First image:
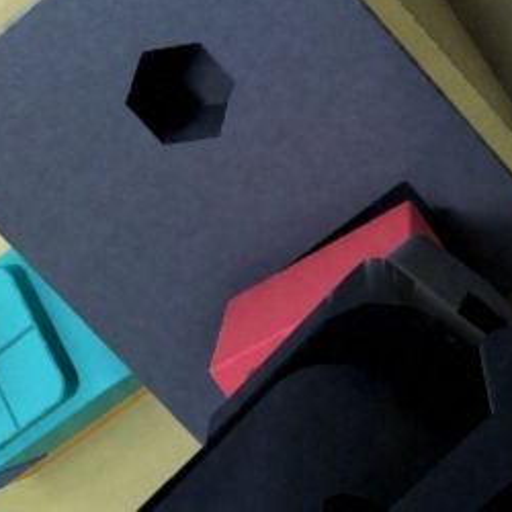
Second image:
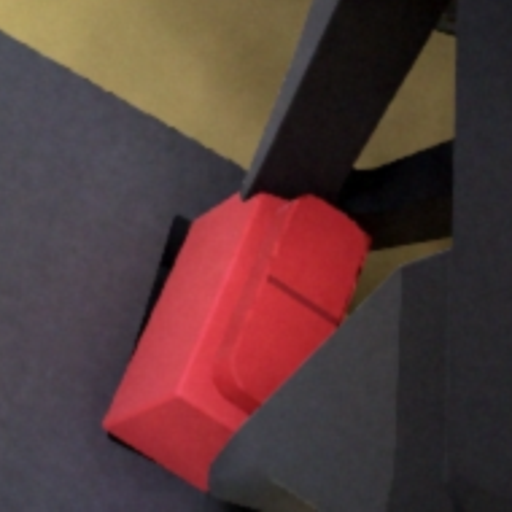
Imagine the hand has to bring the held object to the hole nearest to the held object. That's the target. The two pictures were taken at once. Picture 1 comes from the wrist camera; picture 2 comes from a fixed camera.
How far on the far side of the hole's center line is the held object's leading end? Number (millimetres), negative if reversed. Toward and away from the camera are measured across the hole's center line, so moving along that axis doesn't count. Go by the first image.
0

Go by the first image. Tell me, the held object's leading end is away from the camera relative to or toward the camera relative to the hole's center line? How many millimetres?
0 mm

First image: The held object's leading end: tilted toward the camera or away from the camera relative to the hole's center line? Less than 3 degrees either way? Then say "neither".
neither

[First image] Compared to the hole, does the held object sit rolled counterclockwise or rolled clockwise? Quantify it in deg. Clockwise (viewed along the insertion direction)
Clockwise, 6 degrees

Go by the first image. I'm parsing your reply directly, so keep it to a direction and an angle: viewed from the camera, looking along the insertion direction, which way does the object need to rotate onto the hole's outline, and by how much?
counterclockwise 6°
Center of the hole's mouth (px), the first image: (353, 284)
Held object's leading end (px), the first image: (346, 293)
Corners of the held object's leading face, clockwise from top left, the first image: (226, 301), (410, 198), (470, 285), (285, 383)
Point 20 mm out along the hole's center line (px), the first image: (354, 358)
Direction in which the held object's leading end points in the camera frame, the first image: [0.15, -0.26, 0.95]
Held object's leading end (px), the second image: (200, 350)
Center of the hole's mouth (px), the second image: (196, 348)
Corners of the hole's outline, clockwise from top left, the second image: (175, 212), (277, 268), (219, 494), (106, 437)
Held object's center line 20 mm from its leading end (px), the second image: (284, 309)
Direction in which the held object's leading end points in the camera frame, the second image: [-0.38, 0.37, 0.85]
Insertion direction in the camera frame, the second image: [-0.43, 0.37, 0.82]
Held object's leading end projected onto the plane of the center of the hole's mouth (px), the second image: (192, 354)
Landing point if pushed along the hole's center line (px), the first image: (346, 286)

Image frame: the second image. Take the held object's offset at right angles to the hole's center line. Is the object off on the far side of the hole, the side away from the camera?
No

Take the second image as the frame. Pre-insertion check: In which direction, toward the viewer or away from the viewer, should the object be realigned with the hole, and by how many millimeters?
Away from the viewer, 1 mm
